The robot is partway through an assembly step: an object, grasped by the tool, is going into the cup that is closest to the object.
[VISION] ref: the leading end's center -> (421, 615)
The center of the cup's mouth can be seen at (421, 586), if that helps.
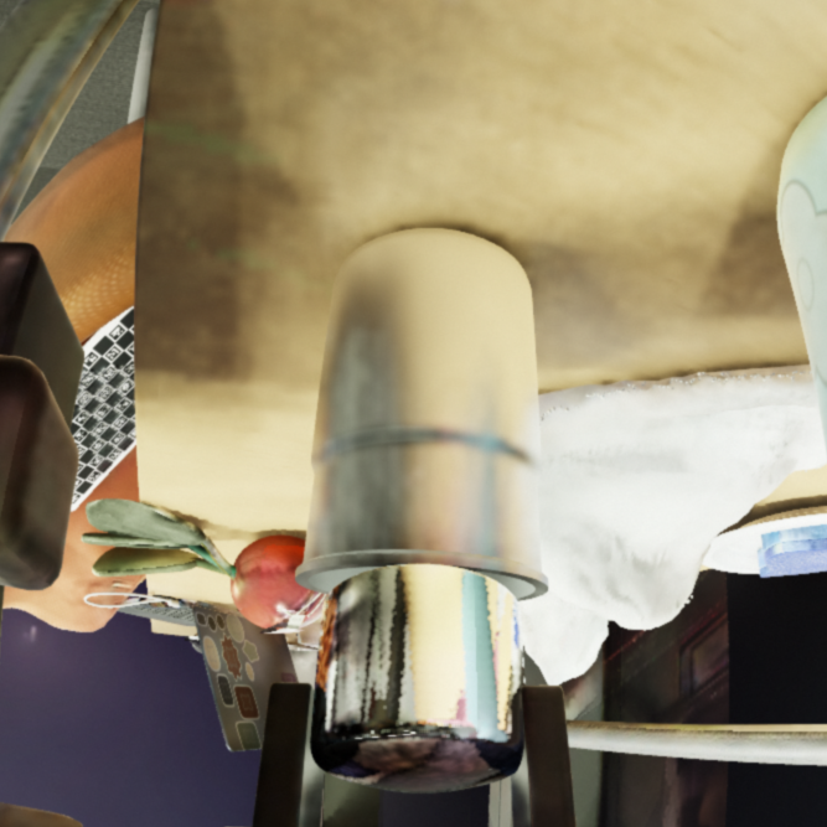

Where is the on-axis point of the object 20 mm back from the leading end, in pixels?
(418, 713)
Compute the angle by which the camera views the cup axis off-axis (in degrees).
81°
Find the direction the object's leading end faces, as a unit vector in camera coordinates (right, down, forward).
[0.03, -0.81, 0.59]
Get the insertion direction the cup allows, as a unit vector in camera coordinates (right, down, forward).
[0.04, -0.97, 0.24]
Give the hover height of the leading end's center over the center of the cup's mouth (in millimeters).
9.4 mm
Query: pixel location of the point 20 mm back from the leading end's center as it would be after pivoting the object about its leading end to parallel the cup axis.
(417, 720)
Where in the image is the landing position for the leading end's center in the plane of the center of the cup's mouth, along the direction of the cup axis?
(423, 566)
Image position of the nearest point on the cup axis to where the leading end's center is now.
(420, 627)
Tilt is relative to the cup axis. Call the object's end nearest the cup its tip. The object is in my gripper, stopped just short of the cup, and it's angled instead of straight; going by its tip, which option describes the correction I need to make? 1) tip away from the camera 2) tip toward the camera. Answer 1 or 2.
2
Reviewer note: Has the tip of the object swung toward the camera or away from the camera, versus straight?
The tip has swung 22° away from the camera.
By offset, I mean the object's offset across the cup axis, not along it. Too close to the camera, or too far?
Too close.
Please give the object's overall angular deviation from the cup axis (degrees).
22°
